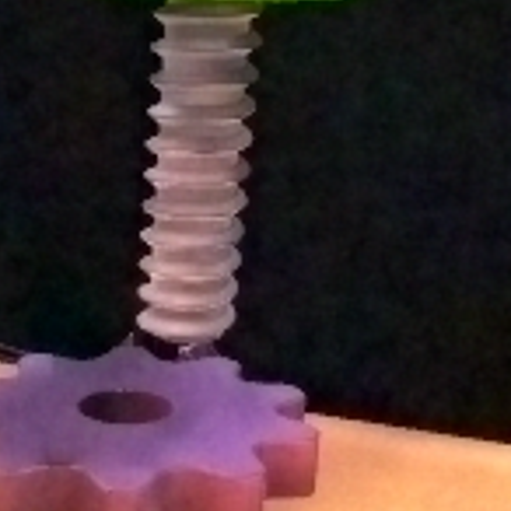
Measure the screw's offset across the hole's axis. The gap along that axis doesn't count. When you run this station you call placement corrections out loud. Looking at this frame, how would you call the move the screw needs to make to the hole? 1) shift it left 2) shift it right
1
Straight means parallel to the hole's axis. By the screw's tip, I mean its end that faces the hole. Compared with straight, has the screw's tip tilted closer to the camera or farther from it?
Farther from the camera.
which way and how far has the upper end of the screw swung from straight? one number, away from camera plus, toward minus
-11.8°
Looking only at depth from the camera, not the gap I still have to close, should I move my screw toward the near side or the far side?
Toward the far side.
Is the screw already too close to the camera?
Yes
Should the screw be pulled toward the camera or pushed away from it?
pushed
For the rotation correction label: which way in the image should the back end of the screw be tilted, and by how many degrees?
Left, 1.7°
